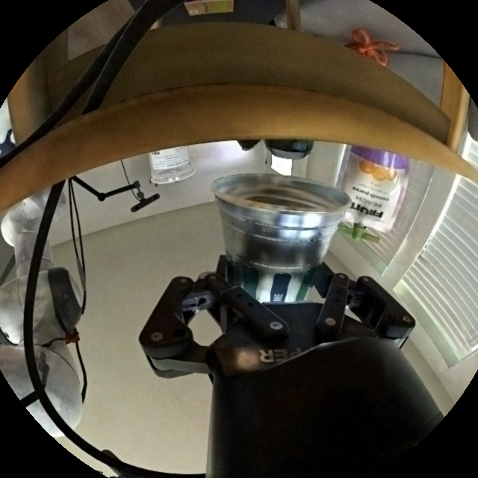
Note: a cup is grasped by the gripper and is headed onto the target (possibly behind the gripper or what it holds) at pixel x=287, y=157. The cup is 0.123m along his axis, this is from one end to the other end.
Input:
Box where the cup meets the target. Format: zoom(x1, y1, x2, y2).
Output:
zoom(190, 110, 380, 300)
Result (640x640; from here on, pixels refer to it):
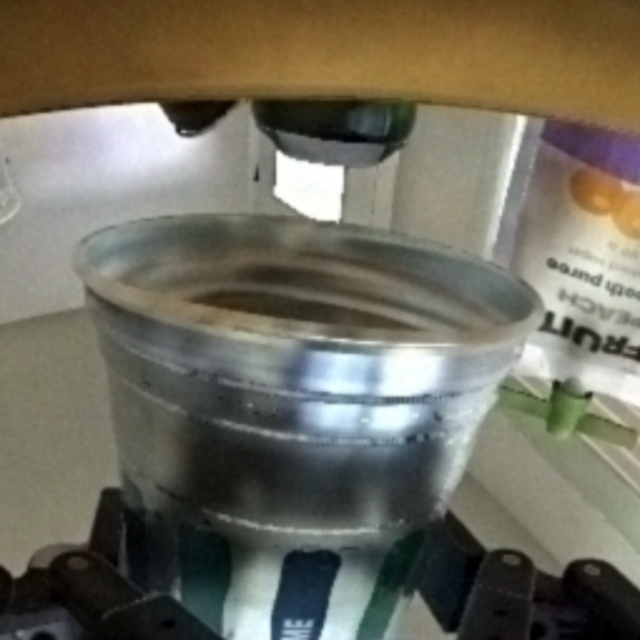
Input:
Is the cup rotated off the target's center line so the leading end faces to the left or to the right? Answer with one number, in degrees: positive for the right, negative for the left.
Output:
0
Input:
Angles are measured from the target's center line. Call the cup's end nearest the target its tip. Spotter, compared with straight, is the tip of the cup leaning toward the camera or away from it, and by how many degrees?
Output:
Away from the camera, 11°
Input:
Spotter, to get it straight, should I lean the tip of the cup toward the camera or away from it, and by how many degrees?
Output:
Toward the camera, 11°
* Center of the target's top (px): (328, 160)
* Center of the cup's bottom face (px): (311, 251)
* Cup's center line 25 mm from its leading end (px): (298, 364)
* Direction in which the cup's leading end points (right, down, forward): [0.03, -0.87, -0.49]
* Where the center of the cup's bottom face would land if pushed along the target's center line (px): (318, 160)
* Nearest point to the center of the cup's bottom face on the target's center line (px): (320, 251)
